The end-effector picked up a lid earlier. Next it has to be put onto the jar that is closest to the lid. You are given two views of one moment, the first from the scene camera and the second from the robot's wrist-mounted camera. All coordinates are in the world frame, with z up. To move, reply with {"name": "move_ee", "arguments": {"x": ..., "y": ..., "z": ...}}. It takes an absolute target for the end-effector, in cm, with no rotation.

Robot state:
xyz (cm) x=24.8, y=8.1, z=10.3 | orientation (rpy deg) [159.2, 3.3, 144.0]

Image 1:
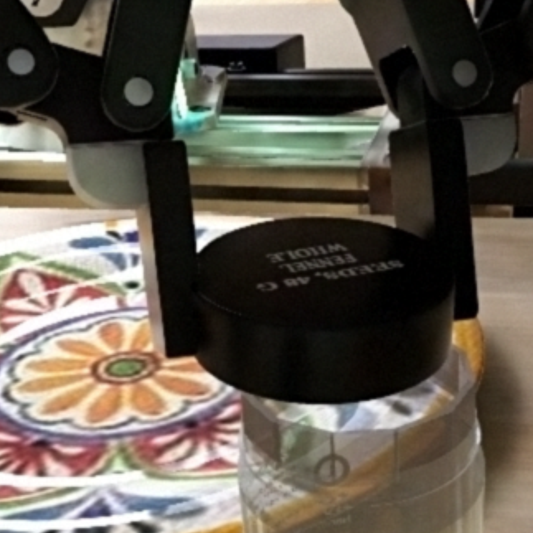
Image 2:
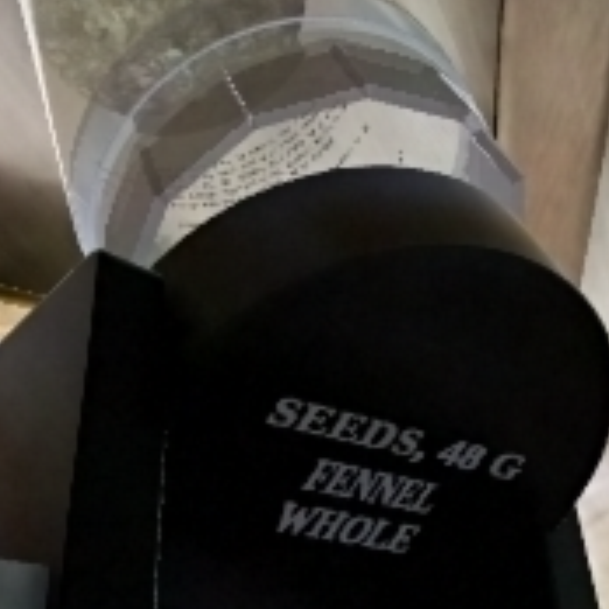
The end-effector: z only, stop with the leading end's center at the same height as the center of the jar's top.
{"name": "move_ee", "arguments": {"x": 24.8, "y": 8.1, "z": 9.8}}
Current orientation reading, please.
[159.2, 3.3, 144.0]
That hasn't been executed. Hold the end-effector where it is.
{"name": "move_ee", "arguments": {"x": 24.8, "y": 8.1, "z": 10.3}}
